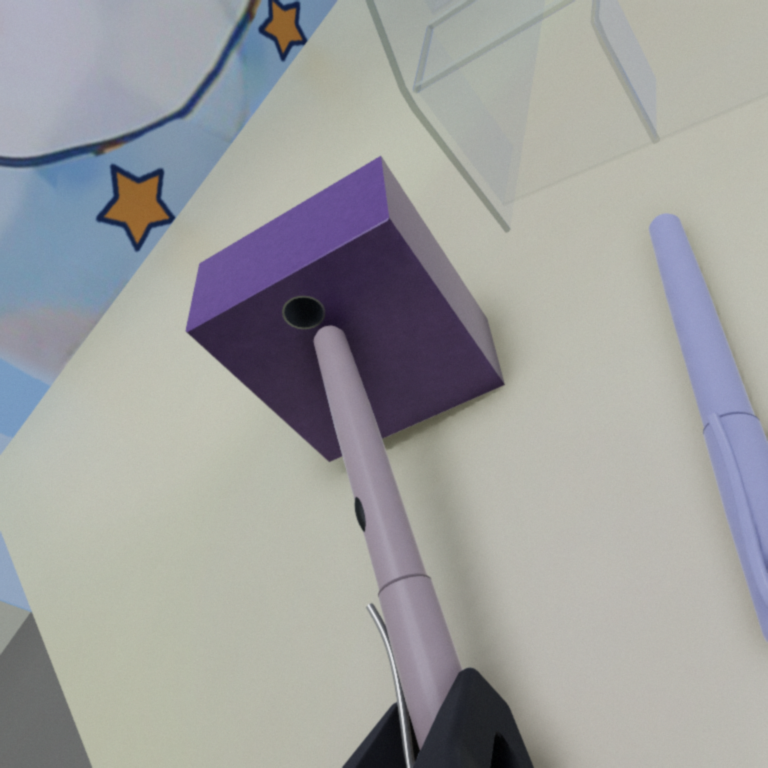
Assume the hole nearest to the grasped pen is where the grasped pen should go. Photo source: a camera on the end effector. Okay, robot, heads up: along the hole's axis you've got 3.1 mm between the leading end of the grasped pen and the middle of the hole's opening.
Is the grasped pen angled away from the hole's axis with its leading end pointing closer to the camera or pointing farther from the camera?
closer
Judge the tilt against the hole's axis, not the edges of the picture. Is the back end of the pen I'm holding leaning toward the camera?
No.
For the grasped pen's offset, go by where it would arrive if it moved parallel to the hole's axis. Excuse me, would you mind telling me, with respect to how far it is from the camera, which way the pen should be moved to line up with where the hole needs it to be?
Nearer the camera
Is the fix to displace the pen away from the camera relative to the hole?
No
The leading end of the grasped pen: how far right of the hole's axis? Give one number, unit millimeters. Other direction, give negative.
7.5
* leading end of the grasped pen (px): (328, 334)
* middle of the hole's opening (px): (303, 312)
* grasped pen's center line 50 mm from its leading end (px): (368, 466)
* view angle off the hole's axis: 39.2 degrees
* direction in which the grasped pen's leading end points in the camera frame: [-0.26, -0.75, 0.60]
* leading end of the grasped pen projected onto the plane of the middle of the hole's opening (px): (327, 327)
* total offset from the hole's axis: 9.5 mm
